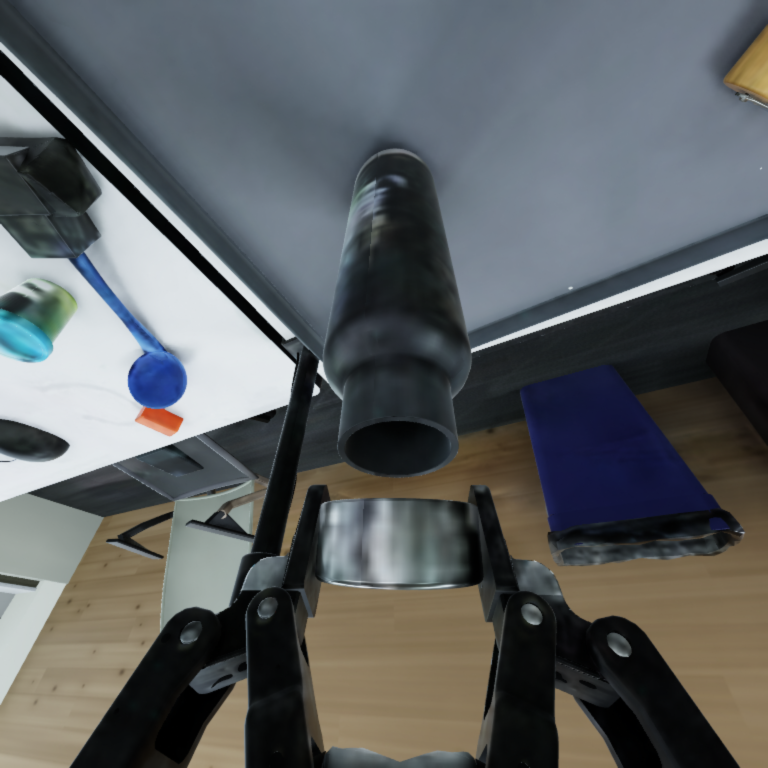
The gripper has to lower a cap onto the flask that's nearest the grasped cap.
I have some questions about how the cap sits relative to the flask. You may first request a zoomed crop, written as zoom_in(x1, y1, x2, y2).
zoom_in(240, 370, 510, 640)
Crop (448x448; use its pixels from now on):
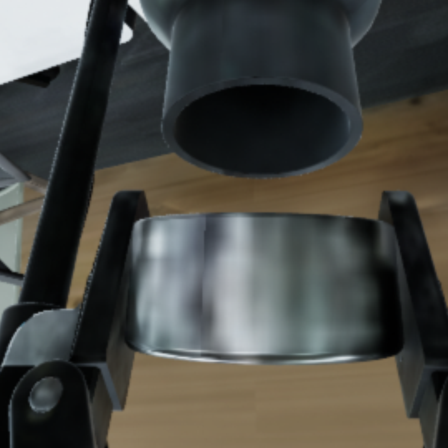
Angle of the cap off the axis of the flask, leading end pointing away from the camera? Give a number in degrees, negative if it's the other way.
-16
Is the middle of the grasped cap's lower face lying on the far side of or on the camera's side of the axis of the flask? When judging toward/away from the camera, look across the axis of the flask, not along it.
Far side
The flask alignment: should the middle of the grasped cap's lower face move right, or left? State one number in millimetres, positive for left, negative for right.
-0.1
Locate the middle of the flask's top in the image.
[261, 135]
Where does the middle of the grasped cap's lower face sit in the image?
[262, 225]
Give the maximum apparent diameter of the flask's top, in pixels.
202
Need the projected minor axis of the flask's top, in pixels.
102
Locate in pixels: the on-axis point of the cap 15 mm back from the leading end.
[263, 301]
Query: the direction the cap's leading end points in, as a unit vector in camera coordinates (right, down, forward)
[0.01, -0.91, 0.41]
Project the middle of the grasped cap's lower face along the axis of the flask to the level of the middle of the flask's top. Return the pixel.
[261, 142]
